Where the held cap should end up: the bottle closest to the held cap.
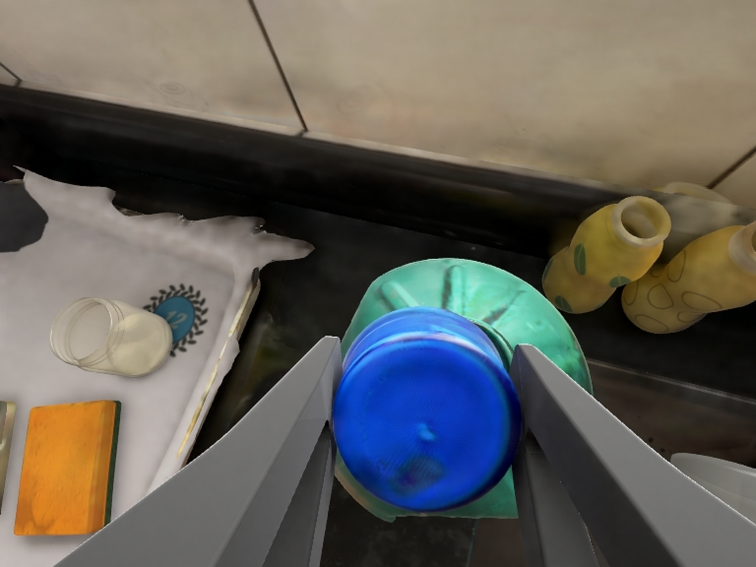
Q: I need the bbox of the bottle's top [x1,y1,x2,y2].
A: [401, 317, 518, 435]
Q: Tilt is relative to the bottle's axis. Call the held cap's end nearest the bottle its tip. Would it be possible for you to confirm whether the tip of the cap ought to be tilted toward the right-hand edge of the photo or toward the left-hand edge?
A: It ought to be tilted toward the right-hand edge.
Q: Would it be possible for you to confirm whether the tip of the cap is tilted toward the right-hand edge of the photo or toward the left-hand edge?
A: It is tilted toward the left-hand edge.
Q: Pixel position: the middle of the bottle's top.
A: (459, 374)
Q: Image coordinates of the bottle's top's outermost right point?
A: (519, 373)
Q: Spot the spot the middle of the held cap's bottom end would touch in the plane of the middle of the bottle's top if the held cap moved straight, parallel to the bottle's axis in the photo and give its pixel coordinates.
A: (422, 387)
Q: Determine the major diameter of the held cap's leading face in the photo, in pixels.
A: 163 px
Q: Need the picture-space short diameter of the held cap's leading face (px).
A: 156 px
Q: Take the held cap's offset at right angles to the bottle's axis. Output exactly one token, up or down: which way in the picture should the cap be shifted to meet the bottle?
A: up
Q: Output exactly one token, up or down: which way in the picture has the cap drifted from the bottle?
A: down
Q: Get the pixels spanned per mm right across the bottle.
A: 4.3
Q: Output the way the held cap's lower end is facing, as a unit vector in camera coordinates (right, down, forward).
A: [0.06, -0.10, 0.99]
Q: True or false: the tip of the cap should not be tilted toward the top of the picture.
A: True
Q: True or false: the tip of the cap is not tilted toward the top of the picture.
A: False
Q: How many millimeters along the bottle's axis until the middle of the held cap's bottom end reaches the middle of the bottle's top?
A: Unclear when looking along the axis: probably 0 to 11 mm. A side view would help.
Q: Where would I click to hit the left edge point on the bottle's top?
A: (401, 374)
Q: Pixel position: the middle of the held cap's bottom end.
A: (421, 385)
